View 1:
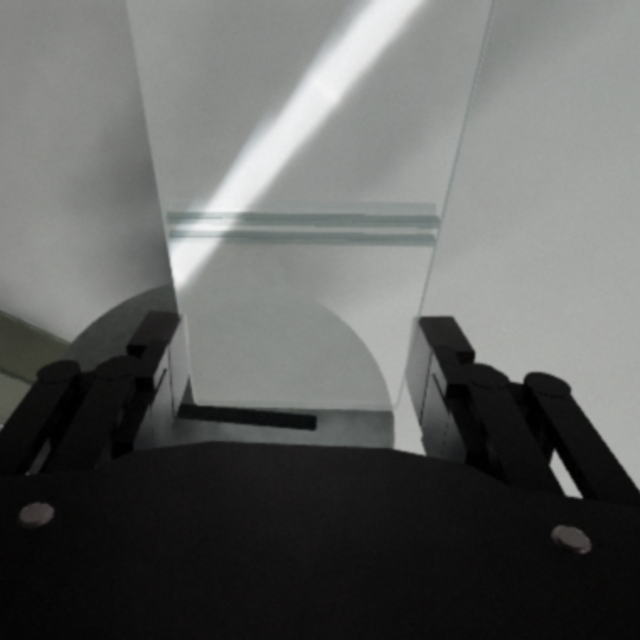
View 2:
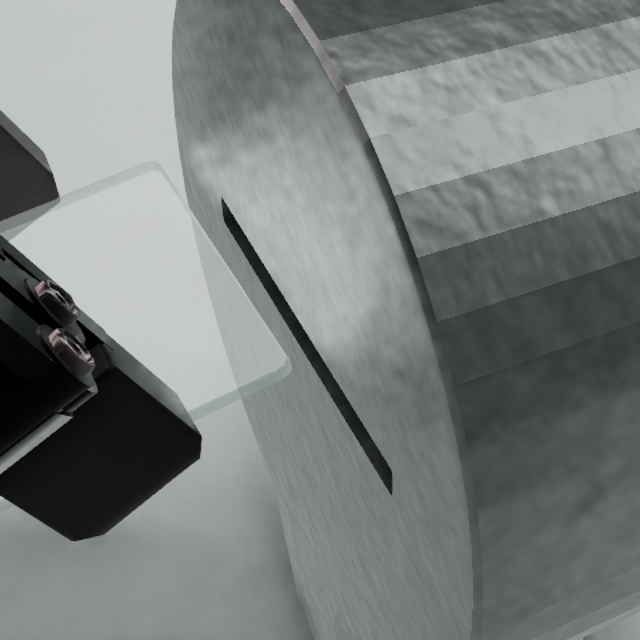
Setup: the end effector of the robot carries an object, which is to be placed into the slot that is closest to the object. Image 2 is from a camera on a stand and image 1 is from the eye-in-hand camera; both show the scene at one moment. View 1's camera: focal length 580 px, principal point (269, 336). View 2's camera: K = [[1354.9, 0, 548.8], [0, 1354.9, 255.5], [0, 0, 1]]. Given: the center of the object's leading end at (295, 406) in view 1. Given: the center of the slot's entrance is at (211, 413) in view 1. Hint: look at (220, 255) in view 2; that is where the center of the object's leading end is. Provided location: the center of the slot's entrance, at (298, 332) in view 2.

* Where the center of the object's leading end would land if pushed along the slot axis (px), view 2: (238, 250)
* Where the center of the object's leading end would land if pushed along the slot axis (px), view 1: (294, 410)
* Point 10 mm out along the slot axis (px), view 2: (218, 357)
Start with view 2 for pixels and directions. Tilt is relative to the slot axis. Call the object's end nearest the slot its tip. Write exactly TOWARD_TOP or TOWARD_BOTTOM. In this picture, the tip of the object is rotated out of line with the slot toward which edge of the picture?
TOWARD_TOP
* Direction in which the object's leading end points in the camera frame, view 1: [0.01, 0.70, 0.72]
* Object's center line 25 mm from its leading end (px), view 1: (297, 337)
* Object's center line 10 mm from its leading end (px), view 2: (148, 286)
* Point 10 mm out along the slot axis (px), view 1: (208, 394)
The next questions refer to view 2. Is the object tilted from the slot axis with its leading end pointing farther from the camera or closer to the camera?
Closer
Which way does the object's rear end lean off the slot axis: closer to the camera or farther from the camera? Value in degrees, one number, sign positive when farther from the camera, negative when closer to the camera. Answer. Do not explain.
+6
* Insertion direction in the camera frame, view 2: [0.86, -0.27, 0.43]
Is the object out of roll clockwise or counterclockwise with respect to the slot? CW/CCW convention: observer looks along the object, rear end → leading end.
Counterclockwise
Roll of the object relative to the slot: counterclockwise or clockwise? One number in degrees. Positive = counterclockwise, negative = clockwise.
+4
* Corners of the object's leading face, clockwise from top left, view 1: (196, 400), (395, 406), (396, 411), (195, 406)
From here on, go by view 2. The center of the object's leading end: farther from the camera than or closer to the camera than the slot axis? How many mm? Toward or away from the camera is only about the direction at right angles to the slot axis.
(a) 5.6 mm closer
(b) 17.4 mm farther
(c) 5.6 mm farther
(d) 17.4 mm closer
b
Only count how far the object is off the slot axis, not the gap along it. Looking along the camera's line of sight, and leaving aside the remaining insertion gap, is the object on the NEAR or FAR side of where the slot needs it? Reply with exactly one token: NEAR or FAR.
FAR
